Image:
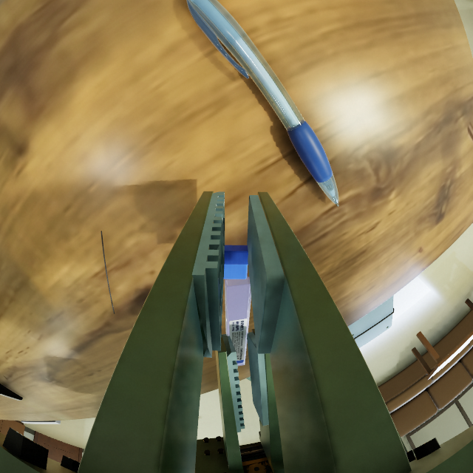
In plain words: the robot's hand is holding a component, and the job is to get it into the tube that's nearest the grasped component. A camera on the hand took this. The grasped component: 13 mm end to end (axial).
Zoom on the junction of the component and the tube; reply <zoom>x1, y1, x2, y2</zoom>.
<zoom>190, 220, 290, 320</zoom>
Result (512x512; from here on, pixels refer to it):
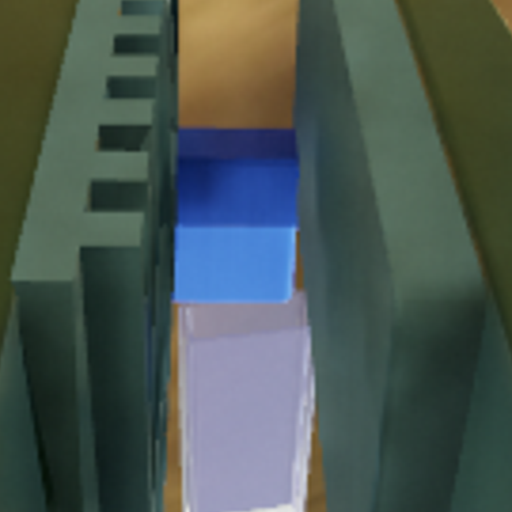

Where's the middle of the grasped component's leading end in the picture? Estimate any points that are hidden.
[228, 289]

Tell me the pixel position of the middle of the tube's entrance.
[248, 315]

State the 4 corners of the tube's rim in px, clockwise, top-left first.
[184, 306], [302, 292], [313, 324], [191, 339]

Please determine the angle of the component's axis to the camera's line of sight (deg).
52.8 degrees

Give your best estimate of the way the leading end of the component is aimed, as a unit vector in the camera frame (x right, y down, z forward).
[-0.02, 0.89, 0.46]

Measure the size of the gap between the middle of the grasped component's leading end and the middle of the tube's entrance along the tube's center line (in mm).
4.2 mm

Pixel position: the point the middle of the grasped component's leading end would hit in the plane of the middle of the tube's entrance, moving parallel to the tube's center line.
[228, 330]

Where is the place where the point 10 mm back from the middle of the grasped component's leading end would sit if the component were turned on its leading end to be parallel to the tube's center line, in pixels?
[229, 181]

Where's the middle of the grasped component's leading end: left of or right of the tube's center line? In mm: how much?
left, 1.5 mm

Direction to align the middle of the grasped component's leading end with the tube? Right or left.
right

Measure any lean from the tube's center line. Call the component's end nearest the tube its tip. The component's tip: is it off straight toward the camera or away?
Toward, by 4.2°.

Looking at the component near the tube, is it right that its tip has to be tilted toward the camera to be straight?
No

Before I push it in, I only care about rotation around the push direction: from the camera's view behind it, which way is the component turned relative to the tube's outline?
Clockwise

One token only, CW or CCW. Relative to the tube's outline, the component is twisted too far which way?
CW

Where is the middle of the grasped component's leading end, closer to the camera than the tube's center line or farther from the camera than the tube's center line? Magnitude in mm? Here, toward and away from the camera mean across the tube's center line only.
closer, 1.7 mm

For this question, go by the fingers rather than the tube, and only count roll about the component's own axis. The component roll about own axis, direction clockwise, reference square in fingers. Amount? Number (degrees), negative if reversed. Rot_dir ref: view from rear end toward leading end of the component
0.5

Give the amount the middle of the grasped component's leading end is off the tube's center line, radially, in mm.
2.3 mm

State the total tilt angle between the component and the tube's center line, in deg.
4.2 degrees
